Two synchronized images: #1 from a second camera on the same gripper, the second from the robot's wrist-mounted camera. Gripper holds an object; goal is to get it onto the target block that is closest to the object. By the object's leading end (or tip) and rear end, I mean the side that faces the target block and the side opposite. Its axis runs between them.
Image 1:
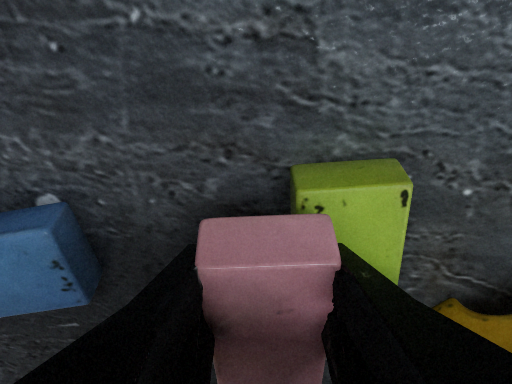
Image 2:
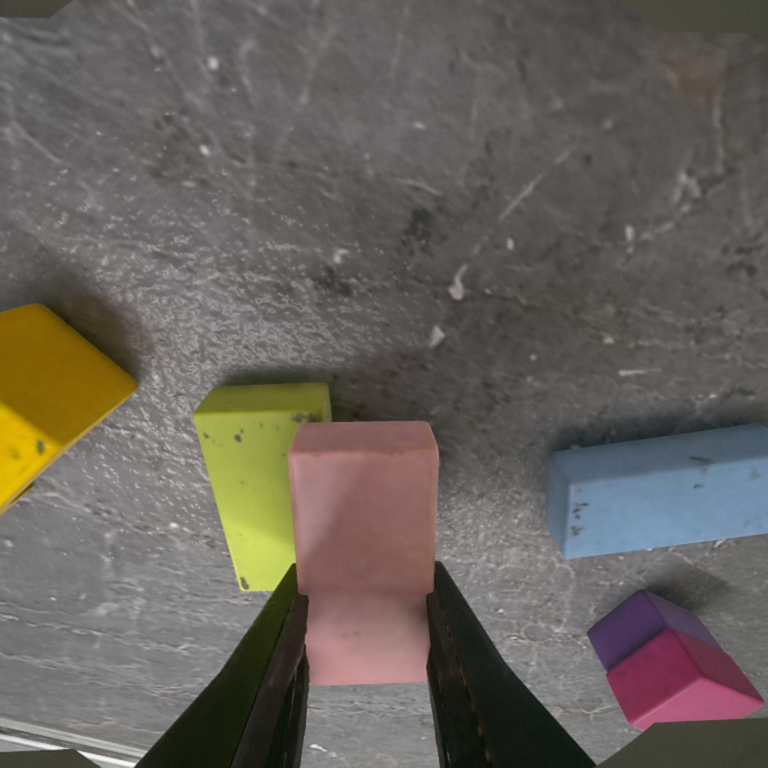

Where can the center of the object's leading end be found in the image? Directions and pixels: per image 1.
[266, 294]

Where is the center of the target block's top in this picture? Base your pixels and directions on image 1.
[349, 277]

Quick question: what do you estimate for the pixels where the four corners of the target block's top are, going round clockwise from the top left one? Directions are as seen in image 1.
[294, 191], [416, 182], [390, 344], [297, 349]

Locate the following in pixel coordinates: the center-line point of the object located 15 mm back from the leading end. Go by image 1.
[269, 346]

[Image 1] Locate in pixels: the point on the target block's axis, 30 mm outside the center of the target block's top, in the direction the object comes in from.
[377, 372]

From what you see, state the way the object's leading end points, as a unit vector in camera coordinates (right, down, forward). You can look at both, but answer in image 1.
[-0.03, -0.64, 0.77]

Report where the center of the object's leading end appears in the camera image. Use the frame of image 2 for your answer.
[366, 533]

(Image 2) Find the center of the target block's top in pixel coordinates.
[274, 513]

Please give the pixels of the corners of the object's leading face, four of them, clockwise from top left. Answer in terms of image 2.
[298, 420], [429, 419], [422, 626], [313, 629]

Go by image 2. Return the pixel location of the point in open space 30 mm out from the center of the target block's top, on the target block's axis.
[240, 628]

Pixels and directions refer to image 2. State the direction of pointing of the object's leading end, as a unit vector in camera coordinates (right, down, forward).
[-0.03, -0.29, 0.96]

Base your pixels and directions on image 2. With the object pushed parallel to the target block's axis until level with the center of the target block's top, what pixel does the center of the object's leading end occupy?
[366, 514]

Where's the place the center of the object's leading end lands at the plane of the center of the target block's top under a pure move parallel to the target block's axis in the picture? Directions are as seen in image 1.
[265, 278]

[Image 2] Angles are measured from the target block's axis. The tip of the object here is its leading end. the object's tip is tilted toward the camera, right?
no

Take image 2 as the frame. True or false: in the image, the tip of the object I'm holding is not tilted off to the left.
True

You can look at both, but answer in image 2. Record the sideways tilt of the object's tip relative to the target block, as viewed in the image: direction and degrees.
Right, 1.8°

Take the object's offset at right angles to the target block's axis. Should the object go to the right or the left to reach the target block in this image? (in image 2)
The left

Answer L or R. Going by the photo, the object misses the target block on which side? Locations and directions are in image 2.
R

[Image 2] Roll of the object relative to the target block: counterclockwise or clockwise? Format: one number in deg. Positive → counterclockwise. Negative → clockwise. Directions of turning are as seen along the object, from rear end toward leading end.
-1.8

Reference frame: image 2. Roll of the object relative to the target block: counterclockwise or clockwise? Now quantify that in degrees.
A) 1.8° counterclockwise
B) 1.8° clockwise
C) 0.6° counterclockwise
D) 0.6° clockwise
B
